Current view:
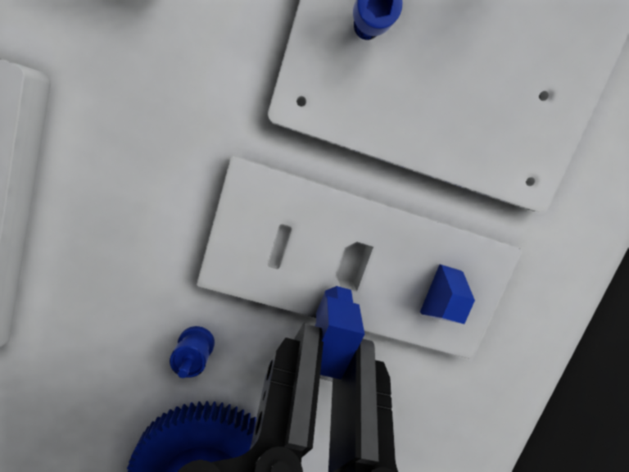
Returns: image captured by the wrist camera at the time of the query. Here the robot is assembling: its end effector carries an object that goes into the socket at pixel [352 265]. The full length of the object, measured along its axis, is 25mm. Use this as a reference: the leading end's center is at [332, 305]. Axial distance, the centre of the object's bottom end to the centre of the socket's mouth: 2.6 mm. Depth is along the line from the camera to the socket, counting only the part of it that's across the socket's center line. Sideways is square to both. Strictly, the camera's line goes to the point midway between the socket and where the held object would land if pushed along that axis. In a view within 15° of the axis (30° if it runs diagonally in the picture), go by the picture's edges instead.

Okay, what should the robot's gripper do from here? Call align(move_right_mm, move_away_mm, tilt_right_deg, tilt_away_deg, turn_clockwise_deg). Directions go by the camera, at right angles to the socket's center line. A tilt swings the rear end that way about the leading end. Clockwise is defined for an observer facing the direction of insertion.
align(12.8, -10.8, 8, -11, 0)
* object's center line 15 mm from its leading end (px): [334, 331]
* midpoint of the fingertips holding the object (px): [328, 362]
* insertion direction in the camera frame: [-0.07, -0.24, 0.97]
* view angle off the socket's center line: 21°
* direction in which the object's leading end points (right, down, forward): [-0.01, -0.45, 0.89]
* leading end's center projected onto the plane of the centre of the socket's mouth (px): [331, 302]
